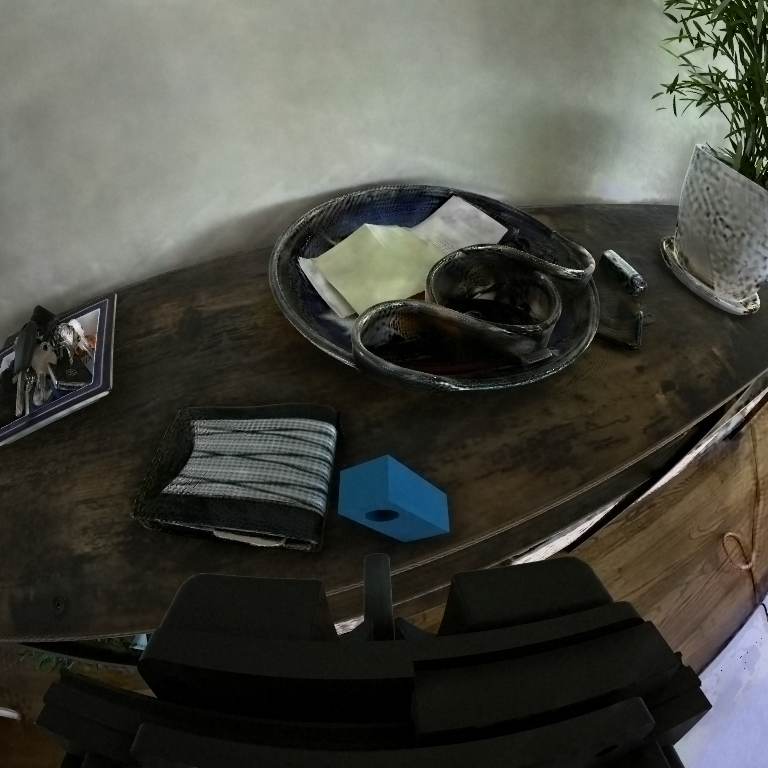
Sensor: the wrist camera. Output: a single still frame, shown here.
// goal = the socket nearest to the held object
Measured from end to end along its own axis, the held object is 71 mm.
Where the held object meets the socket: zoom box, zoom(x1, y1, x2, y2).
zoom(260, 470, 440, 650)
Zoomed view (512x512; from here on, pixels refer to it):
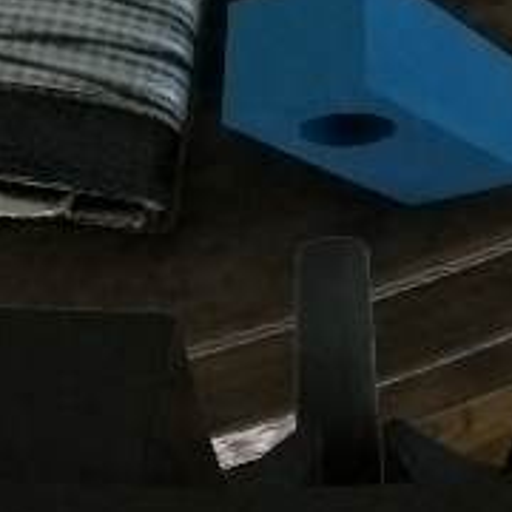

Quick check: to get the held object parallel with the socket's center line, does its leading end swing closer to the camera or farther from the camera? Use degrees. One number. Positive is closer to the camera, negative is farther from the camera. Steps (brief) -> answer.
If it were straight, the held object would be seen about 75° from end-on
It's seen about 70° from end-on
Its rear end leans 75 - 70 = 5° closer to the camera, so its leading end points farther from the camera
=> 5

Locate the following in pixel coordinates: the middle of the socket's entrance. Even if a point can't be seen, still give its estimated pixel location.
(346, 130)

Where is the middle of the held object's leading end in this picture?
(331, 243)

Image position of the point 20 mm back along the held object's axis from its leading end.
(335, 367)

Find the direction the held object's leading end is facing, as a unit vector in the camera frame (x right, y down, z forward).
[-0.04, -0.71, 0.70]

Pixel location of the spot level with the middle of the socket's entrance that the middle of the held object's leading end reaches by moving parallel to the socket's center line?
(331, 131)

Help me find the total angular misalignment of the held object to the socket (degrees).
5
